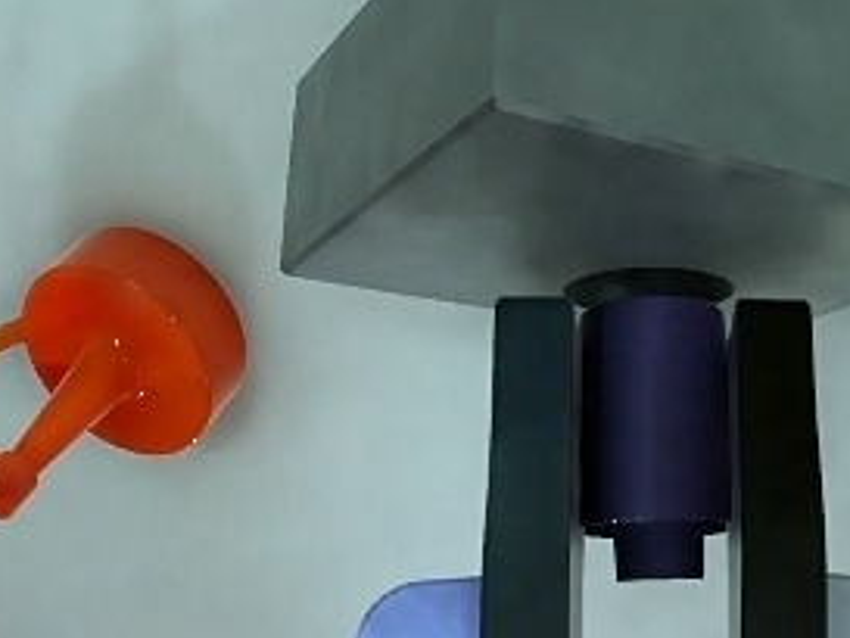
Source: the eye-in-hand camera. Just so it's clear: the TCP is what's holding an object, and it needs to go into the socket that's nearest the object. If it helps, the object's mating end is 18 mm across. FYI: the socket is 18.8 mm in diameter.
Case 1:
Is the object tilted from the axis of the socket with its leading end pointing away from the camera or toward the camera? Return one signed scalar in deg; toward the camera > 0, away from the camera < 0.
-1.2
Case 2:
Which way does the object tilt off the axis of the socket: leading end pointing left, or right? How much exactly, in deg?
Left, 0.4°
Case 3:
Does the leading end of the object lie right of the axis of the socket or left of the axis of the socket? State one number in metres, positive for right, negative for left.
0.000
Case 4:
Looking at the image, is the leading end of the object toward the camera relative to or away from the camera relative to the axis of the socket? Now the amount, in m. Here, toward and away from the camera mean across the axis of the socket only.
Toward, 0.002 m
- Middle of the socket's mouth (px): (648, 292)
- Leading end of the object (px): (651, 315)
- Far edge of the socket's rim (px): (648, 314)
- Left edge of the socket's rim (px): (562, 294)
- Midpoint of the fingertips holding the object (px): (657, 342)
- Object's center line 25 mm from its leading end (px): (659, 550)
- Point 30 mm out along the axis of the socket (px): (654, 569)
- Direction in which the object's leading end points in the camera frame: [-0.04, -0.93, 0.37]
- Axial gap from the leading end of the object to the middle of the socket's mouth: 0.003 m
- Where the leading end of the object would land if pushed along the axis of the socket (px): (651, 286)
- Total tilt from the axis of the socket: 1.3°
